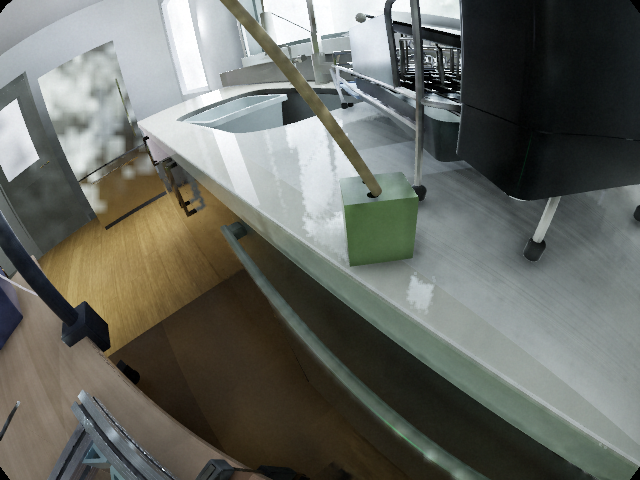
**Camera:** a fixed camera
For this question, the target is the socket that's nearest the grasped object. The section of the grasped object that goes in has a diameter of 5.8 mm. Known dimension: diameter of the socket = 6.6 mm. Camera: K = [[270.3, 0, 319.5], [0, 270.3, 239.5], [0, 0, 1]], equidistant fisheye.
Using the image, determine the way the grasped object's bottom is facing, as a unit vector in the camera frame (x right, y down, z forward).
[0.57, 0.63, 0.53]
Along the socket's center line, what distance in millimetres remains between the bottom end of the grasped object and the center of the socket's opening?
2.0 mm
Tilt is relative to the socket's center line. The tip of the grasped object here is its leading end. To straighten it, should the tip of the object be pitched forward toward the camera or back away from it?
The tip should be pitched forward toward the camera.
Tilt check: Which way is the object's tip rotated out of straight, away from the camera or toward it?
The tip is rotated 4.9° away from the camera.
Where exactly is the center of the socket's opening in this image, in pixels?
(372, 194)
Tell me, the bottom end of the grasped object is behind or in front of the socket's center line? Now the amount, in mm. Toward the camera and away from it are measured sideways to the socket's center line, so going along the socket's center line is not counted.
2.2 mm in front
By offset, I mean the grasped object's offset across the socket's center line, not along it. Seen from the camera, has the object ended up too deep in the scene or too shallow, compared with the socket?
Too shallow
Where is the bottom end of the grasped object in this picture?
(378, 193)
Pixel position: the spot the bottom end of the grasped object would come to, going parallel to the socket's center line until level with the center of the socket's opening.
(378, 196)
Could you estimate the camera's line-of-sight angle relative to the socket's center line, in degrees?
59.0
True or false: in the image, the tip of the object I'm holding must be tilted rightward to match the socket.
False
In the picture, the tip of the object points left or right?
right
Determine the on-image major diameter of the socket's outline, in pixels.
12
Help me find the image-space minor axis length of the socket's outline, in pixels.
6
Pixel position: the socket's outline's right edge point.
(379, 194)
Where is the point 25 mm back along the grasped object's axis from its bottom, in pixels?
(353, 156)
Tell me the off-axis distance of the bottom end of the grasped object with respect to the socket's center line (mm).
3.6
